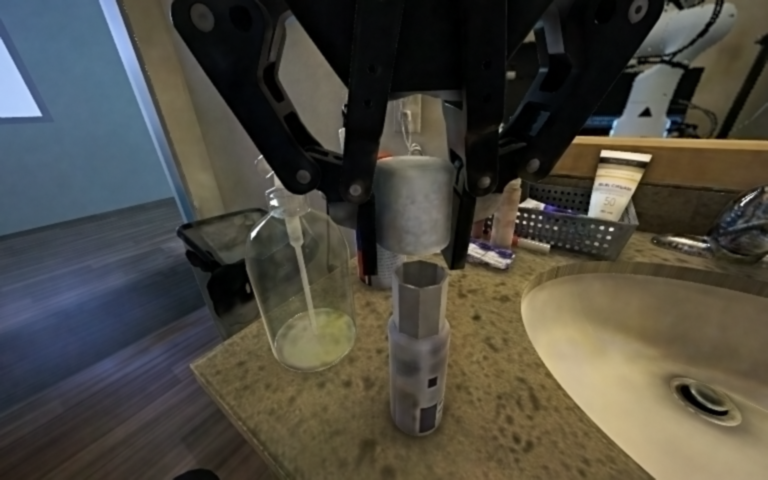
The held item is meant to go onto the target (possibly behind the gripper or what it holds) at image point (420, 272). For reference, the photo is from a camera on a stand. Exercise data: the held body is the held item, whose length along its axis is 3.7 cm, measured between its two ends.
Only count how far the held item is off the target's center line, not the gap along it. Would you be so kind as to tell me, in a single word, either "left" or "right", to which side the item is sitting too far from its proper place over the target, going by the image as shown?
left

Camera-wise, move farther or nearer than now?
Farther
